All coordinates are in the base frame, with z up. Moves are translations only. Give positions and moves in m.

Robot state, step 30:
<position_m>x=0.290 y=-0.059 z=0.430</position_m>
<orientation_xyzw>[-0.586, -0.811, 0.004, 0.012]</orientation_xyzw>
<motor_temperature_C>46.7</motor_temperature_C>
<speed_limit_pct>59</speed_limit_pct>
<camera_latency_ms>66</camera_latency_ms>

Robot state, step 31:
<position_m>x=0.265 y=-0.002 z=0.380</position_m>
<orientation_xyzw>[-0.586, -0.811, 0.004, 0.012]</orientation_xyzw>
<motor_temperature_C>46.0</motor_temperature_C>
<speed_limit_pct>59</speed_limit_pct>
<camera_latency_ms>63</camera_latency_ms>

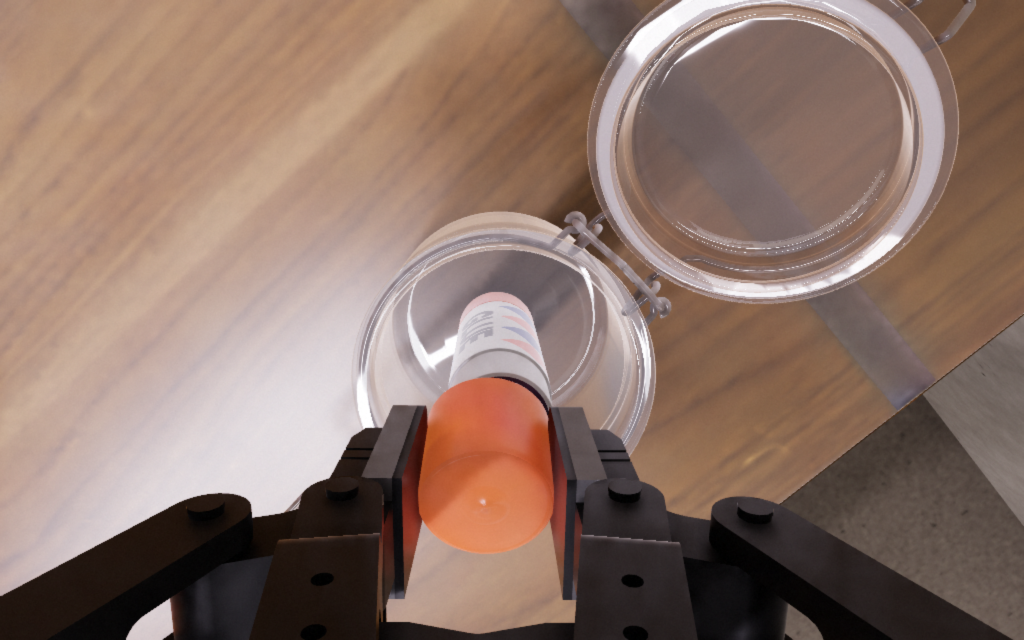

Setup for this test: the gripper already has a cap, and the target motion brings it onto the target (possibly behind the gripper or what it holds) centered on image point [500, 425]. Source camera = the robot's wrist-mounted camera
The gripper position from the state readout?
x=0.265 y=-0.002 z=0.380
